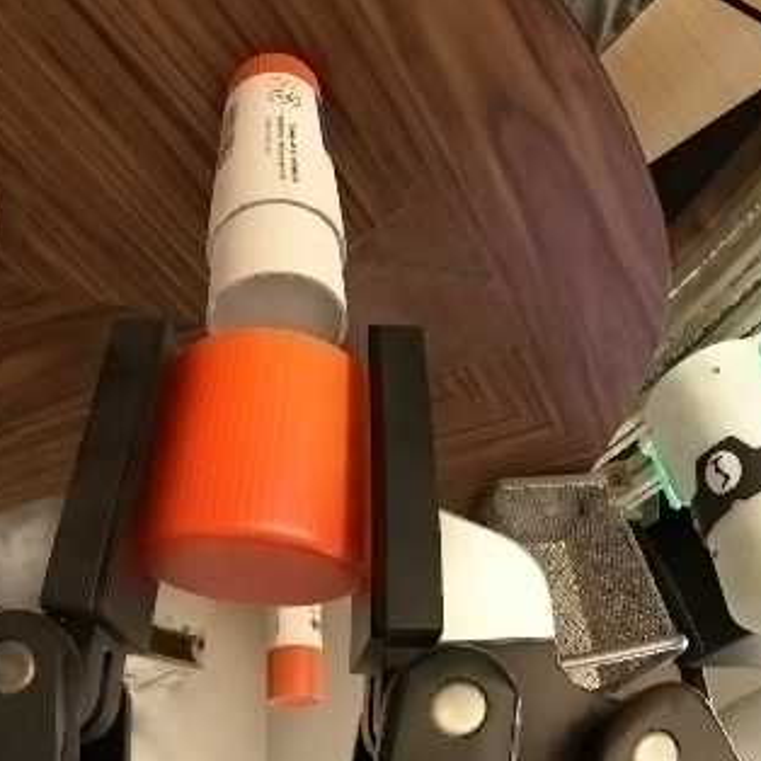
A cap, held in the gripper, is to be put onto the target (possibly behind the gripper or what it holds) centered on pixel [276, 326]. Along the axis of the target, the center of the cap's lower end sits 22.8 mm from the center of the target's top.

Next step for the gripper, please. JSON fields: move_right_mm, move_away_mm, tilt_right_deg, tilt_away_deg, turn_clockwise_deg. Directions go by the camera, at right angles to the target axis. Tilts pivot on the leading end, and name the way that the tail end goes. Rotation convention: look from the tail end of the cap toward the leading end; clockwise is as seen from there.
{"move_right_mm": 1.0, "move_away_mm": 9.5, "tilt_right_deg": 5, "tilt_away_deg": -6, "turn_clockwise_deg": 0}
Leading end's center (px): (270, 392)
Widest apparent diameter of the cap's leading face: 203 px
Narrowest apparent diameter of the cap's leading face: 116 px
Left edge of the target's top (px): (205, 326)
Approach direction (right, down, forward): [0.02, -0.71, 0.71]
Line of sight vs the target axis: 43°
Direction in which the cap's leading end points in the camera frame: [0.11, -0.78, 0.62]
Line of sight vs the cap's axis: 56°
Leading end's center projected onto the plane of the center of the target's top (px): (270, 282)
